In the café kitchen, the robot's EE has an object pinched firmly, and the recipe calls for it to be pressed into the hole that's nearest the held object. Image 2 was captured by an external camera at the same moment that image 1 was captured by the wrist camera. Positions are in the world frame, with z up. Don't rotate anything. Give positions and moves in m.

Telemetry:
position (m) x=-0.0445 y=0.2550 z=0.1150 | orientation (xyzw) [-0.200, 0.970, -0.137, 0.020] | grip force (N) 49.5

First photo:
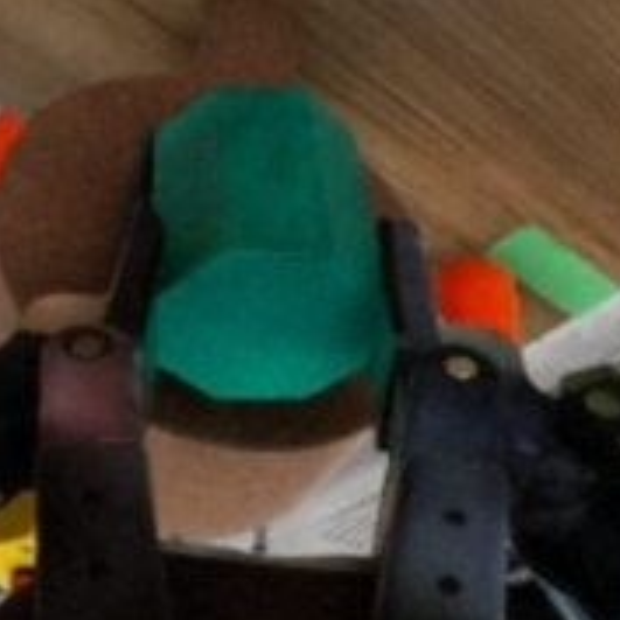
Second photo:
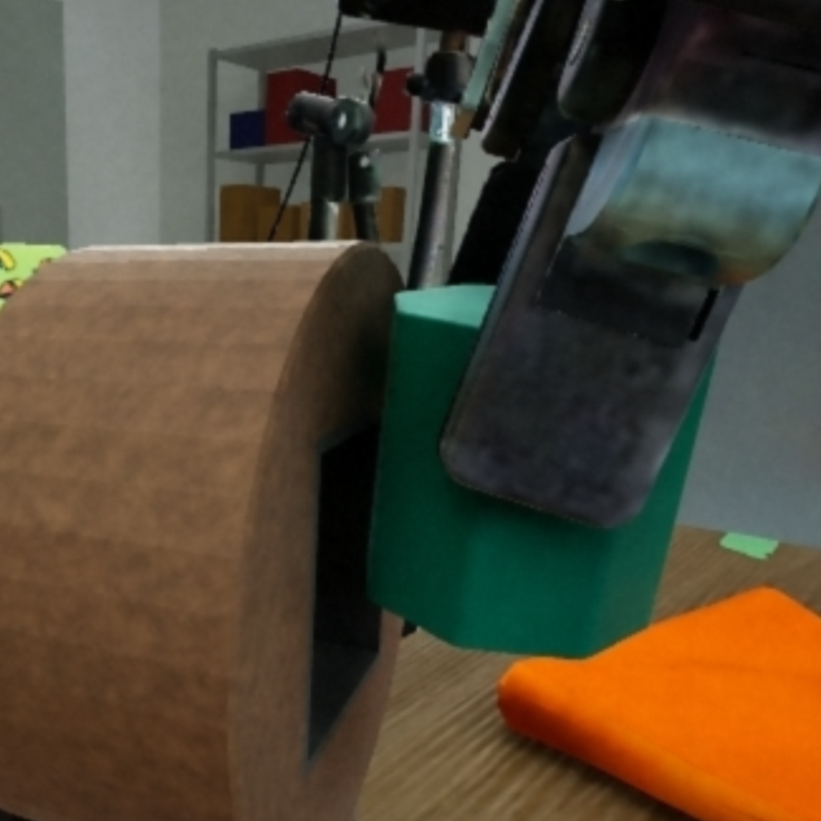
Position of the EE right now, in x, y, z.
x=-0.0445 y=0.2550 z=0.1150
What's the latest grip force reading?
49.5 N
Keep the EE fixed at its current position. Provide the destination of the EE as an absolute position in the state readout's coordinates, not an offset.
x=-0.0445 y=0.2550 z=0.1150
